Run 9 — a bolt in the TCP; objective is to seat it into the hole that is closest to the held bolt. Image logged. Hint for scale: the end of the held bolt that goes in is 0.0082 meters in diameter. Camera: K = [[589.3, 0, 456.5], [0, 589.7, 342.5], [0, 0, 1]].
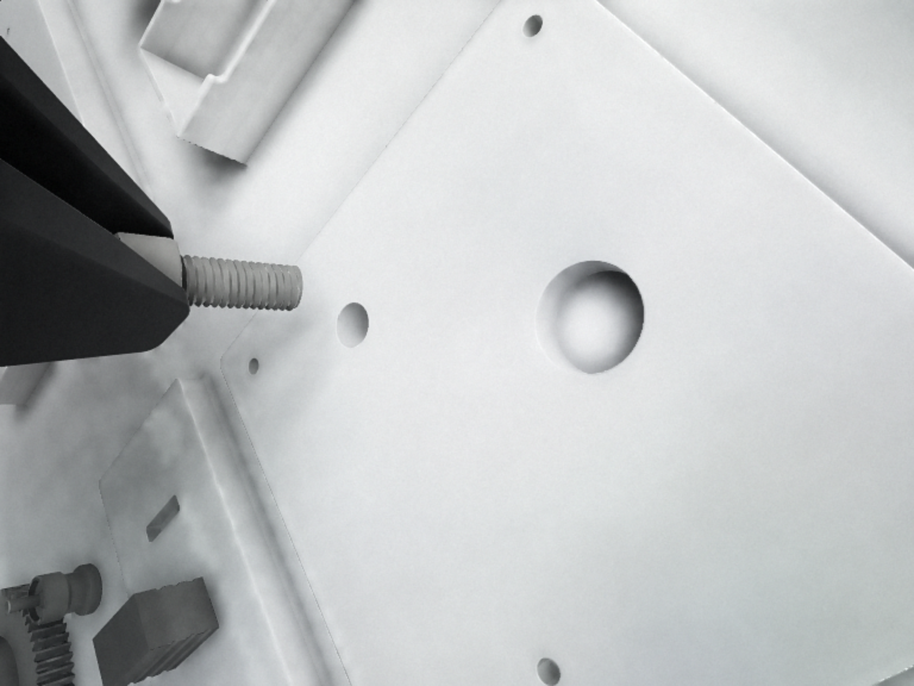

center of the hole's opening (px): [351, 325]
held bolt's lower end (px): [293, 288]
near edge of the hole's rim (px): [367, 328]
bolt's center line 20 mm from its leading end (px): [173, 279]
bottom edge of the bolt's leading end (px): [292, 311]
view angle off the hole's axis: 46°
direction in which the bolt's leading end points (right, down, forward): [0.78, 0.01, 0.63]
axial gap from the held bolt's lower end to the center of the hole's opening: 14.9 mm
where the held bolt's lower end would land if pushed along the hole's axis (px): [352, 301]
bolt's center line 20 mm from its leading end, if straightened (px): [188, 266]
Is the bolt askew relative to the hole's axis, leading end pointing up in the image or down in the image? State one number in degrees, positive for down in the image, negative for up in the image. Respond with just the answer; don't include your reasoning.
-7
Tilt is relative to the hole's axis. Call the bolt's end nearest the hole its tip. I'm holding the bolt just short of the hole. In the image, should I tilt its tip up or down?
Down
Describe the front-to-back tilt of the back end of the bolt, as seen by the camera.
Leaning away from the camera
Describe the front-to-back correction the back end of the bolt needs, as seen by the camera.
Leaning toward the camera
